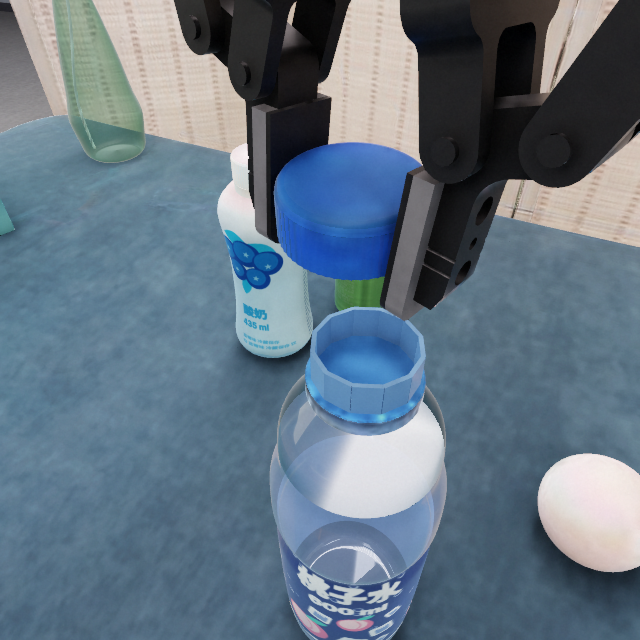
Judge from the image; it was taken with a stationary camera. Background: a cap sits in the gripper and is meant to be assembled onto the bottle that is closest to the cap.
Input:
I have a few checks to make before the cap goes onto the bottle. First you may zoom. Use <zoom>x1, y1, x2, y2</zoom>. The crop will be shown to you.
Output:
<zoom>180, 130, 480, 430</zoom>
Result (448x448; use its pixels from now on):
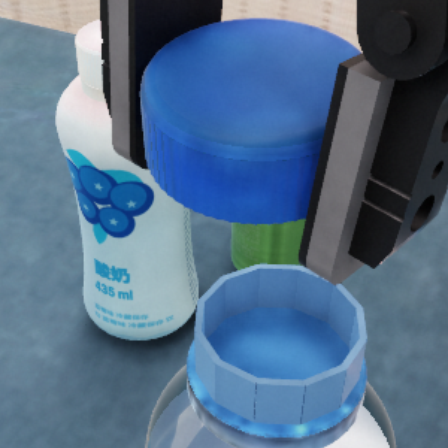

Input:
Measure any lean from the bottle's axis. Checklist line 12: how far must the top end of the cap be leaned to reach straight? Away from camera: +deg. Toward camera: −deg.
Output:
6°

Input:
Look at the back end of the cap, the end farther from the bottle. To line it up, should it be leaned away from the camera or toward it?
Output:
Away

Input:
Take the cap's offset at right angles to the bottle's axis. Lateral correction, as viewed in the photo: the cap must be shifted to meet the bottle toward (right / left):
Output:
Right

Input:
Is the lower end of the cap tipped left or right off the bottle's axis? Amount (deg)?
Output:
0 degrees

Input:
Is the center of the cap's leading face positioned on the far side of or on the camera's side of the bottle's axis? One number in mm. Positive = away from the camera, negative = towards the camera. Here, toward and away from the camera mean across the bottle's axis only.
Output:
10.3

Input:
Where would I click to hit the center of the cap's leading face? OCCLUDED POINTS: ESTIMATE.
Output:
(257, 148)

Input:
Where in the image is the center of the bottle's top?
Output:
(280, 319)

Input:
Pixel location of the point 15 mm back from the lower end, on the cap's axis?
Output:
(260, 75)

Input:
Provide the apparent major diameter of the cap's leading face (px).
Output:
225 px

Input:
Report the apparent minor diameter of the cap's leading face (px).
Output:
140 px

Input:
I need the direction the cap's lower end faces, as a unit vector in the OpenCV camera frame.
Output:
[0.02, 0.67, 0.74]

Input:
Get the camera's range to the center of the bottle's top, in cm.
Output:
14.5 cm

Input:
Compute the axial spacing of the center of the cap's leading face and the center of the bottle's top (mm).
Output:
32.5 mm

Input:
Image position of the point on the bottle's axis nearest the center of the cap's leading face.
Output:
(292, 183)

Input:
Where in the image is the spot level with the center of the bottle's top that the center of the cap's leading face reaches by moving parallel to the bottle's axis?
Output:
(250, 282)

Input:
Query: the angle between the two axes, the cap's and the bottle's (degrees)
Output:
6 degrees
